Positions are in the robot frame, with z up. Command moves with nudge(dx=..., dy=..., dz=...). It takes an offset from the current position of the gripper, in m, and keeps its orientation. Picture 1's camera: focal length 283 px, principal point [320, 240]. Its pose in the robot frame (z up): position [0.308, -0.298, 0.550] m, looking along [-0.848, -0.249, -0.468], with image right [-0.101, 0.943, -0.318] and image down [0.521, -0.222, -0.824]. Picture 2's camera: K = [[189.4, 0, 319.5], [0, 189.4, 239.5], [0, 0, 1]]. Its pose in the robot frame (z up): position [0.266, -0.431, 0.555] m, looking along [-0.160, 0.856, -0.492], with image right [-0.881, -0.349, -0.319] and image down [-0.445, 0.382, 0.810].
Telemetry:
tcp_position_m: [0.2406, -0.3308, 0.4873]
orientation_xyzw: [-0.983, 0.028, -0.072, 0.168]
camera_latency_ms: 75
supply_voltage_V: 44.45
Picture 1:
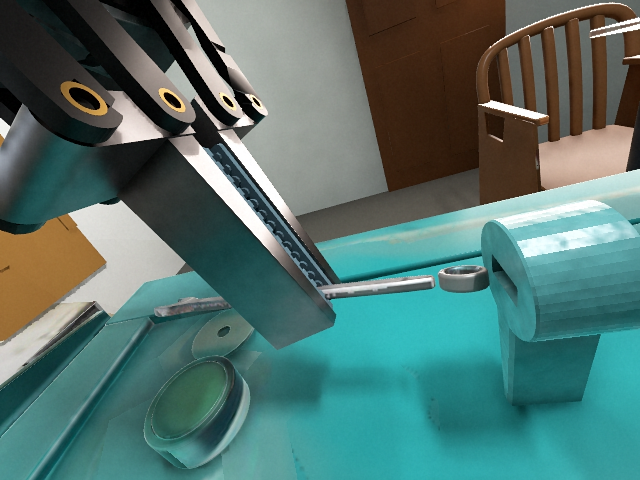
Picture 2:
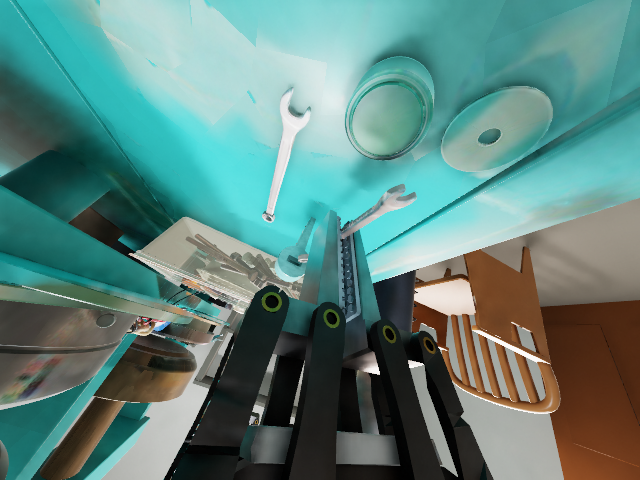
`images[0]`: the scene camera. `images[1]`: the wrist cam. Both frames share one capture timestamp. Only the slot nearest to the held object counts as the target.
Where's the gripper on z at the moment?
0.4873 m
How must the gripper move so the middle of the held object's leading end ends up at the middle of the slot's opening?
nudge(dx=0.0060, dy=0.0013, dz=0.0036)
